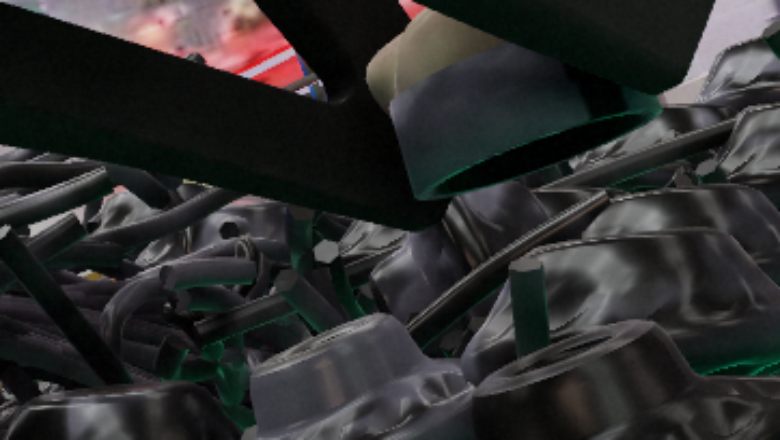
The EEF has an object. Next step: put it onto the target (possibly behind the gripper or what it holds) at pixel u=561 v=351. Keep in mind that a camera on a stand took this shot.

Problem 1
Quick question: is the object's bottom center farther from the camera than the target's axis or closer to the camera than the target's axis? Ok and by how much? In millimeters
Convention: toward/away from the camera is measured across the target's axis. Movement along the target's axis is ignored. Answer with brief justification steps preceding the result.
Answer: Bottom at (539,154), target at (561,351)
Gap along the axis ≈ 17.3 mm
Pushed straight on, it lands at (606,324)
Its miss has a component of 9.4 px farther from the camera
Scale that way ≈ 1.29 px/mm
Offset = 9.4 / 1.29 = 7.3 mm
=> 7.3 mm farther
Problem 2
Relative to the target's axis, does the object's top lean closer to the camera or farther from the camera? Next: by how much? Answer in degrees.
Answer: 9° farther
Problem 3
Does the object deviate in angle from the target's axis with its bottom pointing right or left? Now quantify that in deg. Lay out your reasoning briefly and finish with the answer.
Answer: Bottom at (539,154)
10 mm back along its center line: (504,56)
If it were straight, that would be at (500,56)
The difference has a component of 3.2 px right
At about 10.52 px/mm, that's 3.2 / 10.52 = 0.3 mm
Its top leans asin(0.3 / 10) = 2° that way, so its bottom points left
=> 2° left
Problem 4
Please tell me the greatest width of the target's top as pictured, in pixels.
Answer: 202
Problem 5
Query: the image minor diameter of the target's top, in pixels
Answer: 25
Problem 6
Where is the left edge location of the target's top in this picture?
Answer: (466,389)
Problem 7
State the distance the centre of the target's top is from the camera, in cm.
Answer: 19.9 cm
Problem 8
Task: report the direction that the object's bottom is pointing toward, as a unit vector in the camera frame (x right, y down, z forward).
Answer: [0.33, 0.93, -0.15]
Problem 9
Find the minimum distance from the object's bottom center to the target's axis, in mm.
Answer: 8.8
